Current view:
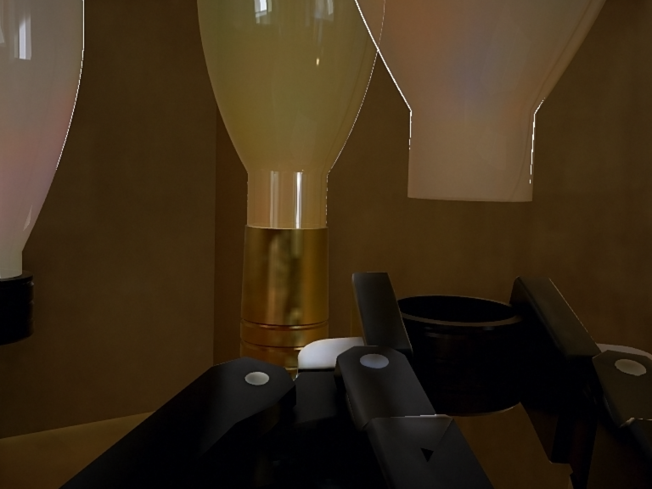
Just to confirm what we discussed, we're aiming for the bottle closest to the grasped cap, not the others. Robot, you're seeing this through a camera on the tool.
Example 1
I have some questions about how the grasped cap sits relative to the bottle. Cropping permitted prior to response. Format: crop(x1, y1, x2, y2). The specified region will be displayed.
crop(290, 169, 610, 489)
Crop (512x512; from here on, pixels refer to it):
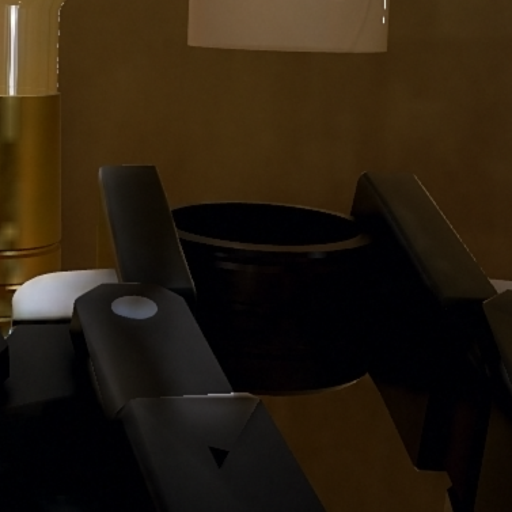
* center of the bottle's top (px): (285, 47)
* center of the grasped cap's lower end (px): (261, 222)
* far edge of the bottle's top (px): (285, 44)
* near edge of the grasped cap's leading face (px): (259, 248)
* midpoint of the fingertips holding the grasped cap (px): (249, 237)
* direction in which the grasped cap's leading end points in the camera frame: [0.03, -0.99, -0.14]
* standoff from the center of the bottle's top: 22 mm
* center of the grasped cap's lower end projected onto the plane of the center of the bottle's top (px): (269, 47)
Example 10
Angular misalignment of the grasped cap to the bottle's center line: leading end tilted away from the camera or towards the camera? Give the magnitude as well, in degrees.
2° towards
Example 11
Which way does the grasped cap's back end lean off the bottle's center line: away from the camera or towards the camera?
away
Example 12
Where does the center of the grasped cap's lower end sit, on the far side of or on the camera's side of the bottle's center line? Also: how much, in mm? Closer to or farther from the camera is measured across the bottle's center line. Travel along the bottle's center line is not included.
Unclear from this view: probably between 13 mm to the camera's side and 10 mm to the far side. I'd look again from closer, or from another side.
